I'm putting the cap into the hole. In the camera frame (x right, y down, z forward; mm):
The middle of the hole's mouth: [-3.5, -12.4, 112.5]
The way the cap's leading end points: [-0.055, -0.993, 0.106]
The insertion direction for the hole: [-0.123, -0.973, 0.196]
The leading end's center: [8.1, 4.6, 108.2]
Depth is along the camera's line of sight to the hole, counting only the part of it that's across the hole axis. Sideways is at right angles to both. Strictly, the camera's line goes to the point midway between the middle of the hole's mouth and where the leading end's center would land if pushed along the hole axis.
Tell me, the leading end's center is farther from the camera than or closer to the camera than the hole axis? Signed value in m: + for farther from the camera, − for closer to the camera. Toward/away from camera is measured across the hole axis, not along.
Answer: -0.0004
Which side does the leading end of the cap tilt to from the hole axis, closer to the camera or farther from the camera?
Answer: closer
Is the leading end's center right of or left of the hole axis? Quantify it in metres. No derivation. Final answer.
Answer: 0.0094 m right
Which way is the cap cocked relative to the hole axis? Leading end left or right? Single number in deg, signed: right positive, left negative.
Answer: +4
